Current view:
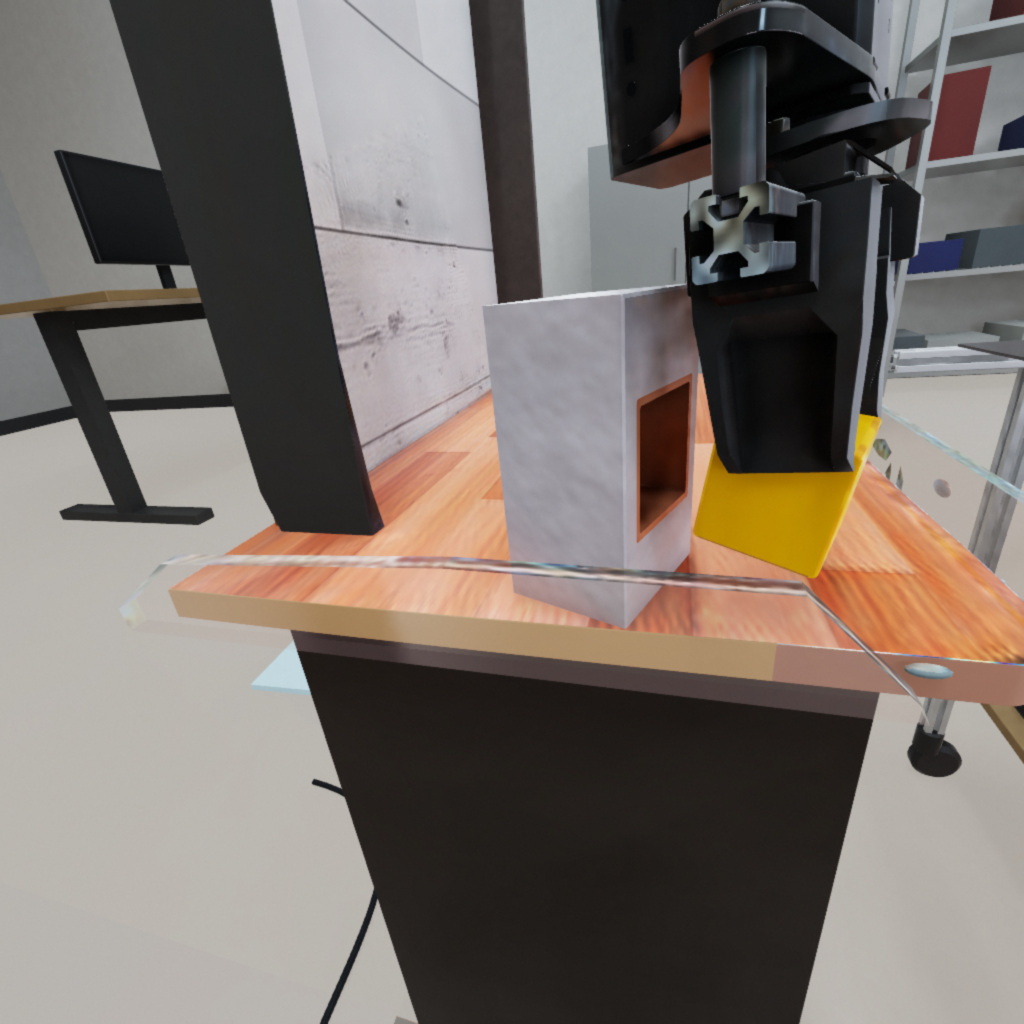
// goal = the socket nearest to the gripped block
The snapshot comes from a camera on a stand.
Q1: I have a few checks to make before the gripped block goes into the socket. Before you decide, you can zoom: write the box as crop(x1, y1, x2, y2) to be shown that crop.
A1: crop(620, 310, 940, 630)
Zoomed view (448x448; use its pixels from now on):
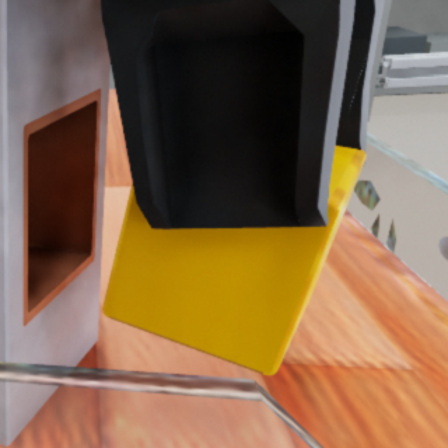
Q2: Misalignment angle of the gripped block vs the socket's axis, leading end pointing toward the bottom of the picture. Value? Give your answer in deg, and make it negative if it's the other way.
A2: -9
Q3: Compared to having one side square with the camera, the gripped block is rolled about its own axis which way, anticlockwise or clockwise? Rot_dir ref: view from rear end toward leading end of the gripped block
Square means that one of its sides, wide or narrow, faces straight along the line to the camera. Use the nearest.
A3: anticlockwise
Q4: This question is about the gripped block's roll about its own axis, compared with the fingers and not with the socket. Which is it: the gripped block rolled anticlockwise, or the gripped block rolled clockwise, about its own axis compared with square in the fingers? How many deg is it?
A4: 2° anticlockwise
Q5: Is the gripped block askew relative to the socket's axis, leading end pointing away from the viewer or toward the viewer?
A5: toward
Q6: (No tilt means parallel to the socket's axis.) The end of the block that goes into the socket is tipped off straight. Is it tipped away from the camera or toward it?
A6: toward
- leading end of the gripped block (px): (146, 212)
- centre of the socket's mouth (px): (64, 202)
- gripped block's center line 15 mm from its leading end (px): (235, 236)
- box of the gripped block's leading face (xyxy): [99, 112, 190, 316]
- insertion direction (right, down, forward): [-0.79, -0.17, 0.58]
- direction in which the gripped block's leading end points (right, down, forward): [-0.79, -0.32, 0.53]
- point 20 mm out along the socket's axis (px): (174, 214)
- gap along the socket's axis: 15.3 mm
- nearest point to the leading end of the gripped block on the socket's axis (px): (146, 211)
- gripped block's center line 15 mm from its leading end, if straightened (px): (238, 222)
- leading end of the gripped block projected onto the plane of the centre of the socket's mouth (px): (63, 203)
